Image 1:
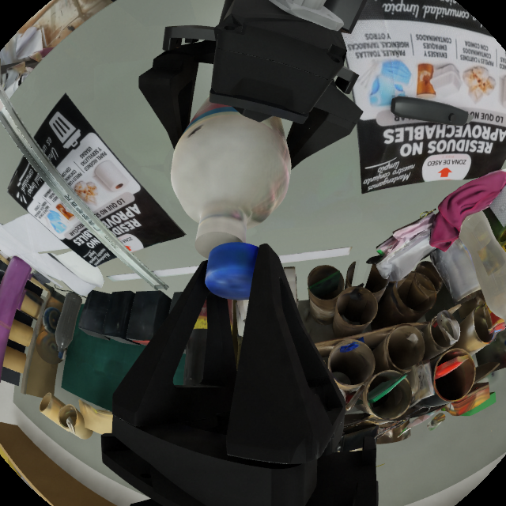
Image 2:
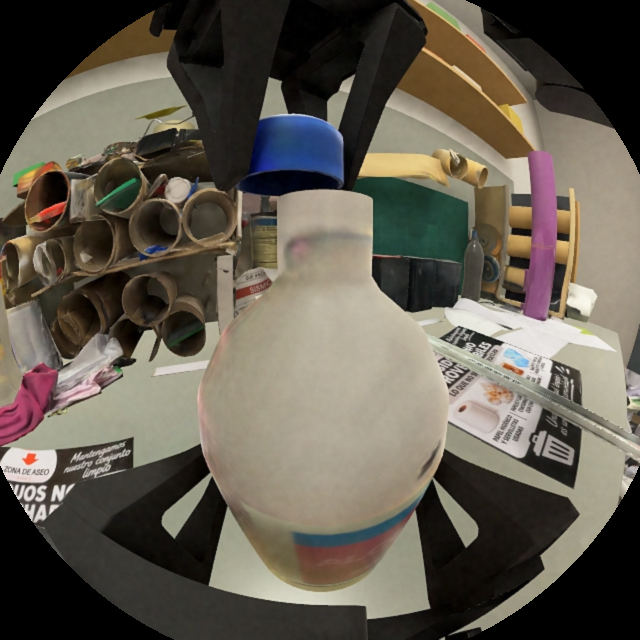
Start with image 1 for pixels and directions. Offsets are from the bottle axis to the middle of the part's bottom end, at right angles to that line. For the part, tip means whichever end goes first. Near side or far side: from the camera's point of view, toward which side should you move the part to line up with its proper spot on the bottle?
Near side
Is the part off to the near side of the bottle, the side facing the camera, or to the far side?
far
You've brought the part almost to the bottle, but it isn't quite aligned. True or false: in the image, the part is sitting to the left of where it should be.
False
